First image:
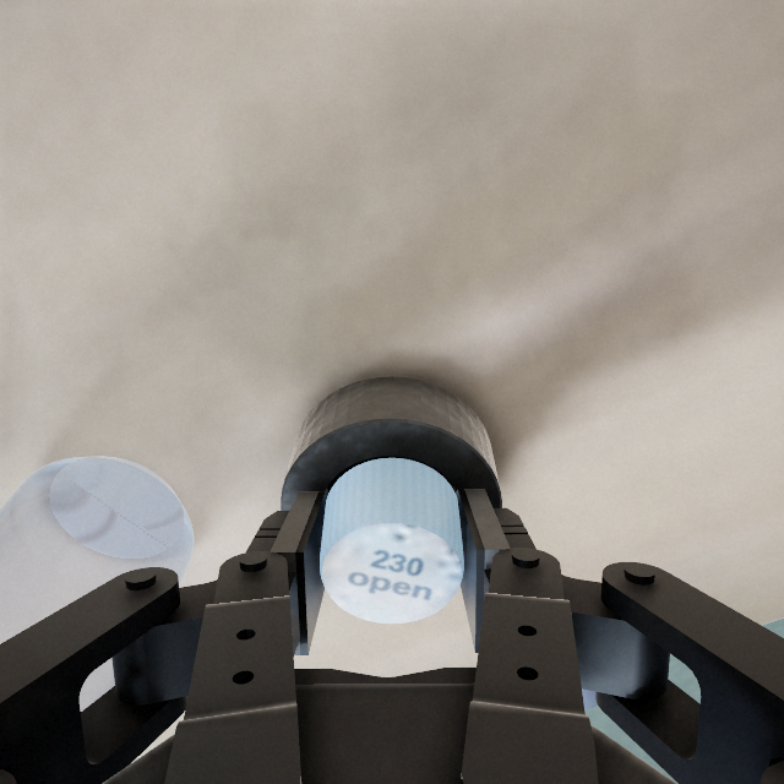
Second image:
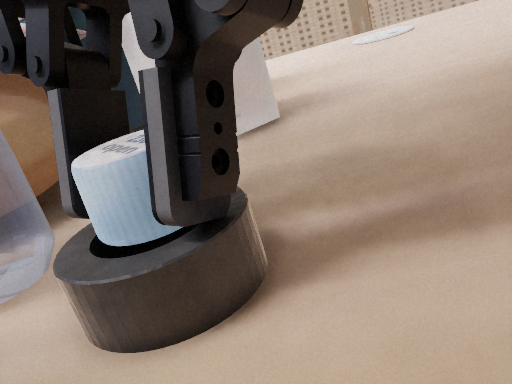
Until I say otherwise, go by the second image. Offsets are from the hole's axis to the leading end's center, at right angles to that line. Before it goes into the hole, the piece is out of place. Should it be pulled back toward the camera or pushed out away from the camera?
Pulled back

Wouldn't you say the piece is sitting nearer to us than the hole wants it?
No

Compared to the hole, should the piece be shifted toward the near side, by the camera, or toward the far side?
Toward the near side, 1 mm.

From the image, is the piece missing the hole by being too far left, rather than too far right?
No
